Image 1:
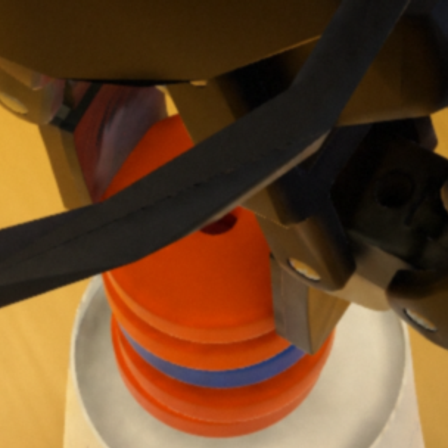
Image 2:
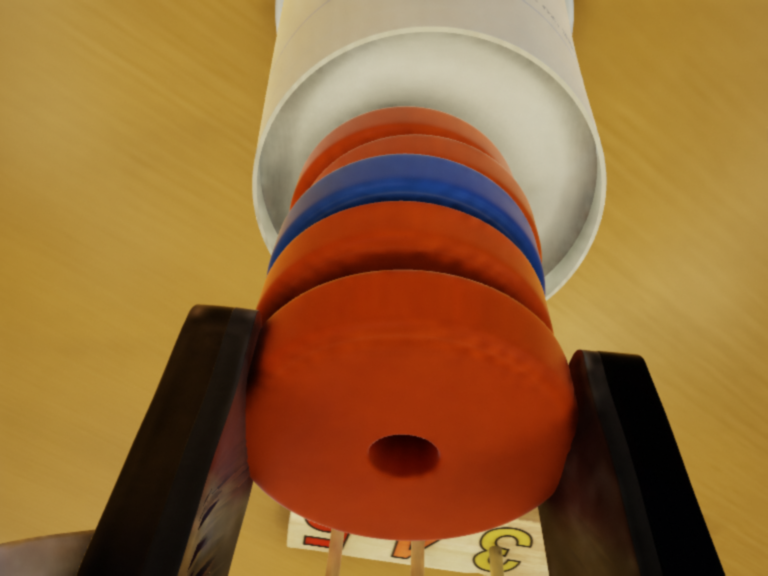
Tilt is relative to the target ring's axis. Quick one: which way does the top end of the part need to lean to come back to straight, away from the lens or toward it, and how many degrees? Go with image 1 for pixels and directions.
Away from the lens, 4°

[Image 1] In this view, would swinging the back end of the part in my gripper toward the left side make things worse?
Yes

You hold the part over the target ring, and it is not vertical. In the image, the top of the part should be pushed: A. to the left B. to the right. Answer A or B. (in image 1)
B

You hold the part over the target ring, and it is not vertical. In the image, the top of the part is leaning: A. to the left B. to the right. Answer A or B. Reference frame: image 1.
A

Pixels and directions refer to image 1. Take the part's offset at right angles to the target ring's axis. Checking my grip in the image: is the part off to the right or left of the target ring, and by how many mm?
Right, 0.7 mm
